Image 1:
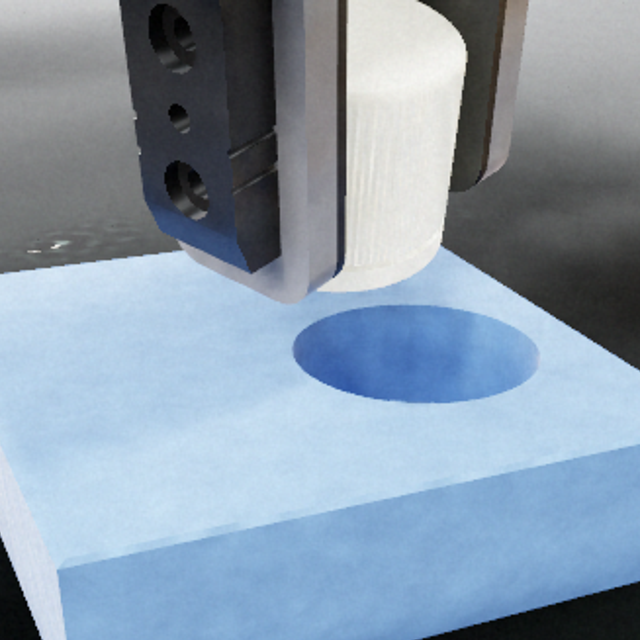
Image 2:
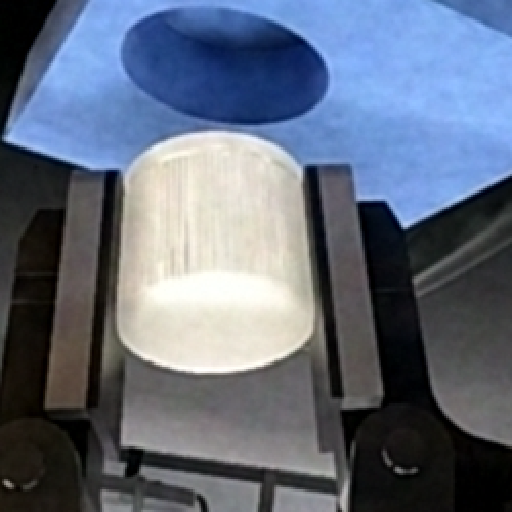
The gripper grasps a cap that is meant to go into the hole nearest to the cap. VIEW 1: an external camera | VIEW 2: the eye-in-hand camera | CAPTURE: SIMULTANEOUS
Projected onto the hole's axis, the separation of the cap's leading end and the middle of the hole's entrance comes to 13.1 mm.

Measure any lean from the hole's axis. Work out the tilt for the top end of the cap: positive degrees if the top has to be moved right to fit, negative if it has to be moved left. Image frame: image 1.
-3°
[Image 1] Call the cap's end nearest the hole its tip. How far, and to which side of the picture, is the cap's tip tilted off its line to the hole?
3° to the left
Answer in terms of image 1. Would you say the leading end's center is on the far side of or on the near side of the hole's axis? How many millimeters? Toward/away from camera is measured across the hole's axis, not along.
far side, 8.7 mm
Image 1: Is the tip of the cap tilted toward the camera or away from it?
away
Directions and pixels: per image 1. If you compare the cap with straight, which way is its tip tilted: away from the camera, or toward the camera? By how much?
Away from the camera, 15 degrees
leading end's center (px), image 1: [330, 226]
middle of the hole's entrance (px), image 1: [415, 349]
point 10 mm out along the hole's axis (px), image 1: [420, 275]
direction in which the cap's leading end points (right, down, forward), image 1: [-0.05, 0.66, 0.75]
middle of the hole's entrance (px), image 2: [224, 71]
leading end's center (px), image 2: [214, 189]
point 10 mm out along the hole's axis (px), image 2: [214, 128]
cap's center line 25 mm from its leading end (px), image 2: [217, 329]
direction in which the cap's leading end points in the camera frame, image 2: [-0.06, -0.78, 0.63]
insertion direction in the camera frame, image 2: [0.12, -0.88, 0.46]
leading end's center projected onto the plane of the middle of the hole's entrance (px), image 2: [226, 119]
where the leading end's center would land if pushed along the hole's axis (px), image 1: [329, 321]
